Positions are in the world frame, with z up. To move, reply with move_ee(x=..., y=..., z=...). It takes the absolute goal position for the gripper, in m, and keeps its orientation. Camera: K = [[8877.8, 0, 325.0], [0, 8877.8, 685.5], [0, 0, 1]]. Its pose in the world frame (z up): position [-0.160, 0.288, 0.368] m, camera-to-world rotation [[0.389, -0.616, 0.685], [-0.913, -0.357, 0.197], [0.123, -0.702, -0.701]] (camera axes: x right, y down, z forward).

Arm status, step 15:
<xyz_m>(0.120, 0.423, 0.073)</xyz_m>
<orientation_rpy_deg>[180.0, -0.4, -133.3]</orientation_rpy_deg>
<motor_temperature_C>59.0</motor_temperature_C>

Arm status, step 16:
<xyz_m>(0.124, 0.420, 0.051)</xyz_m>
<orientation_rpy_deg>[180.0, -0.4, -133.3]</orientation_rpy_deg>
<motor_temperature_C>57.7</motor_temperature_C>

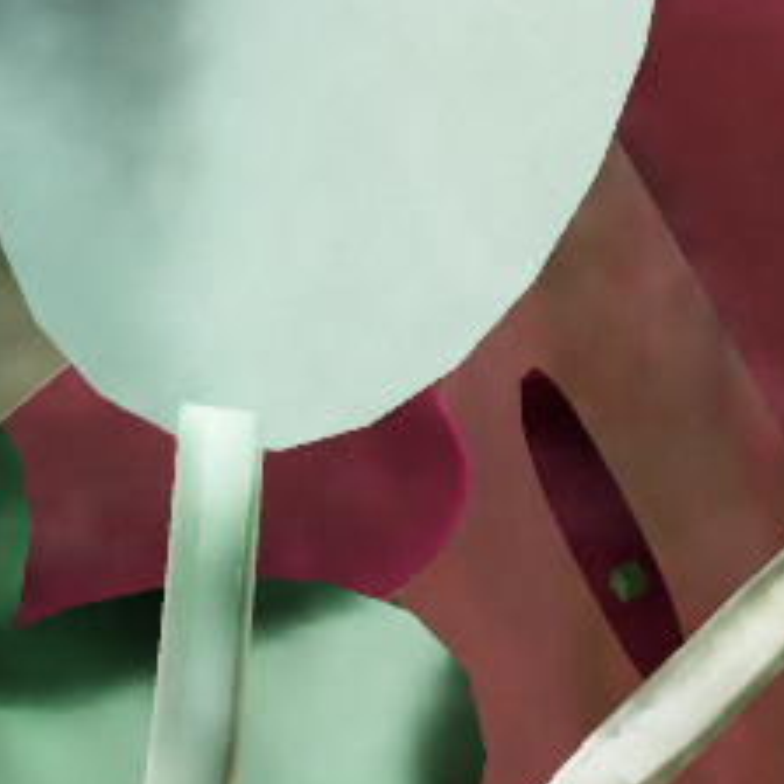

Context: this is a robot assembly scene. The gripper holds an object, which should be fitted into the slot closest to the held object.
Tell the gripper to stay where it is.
move_ee(x=0.124, y=0.420, z=0.051)
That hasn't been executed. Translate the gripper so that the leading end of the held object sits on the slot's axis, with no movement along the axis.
move_ee(x=0.123, y=0.419, z=0.042)
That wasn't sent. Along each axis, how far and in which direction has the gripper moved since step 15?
(0.004, -0.003, -0.022)
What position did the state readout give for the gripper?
(0.124, 0.420, 0.051)
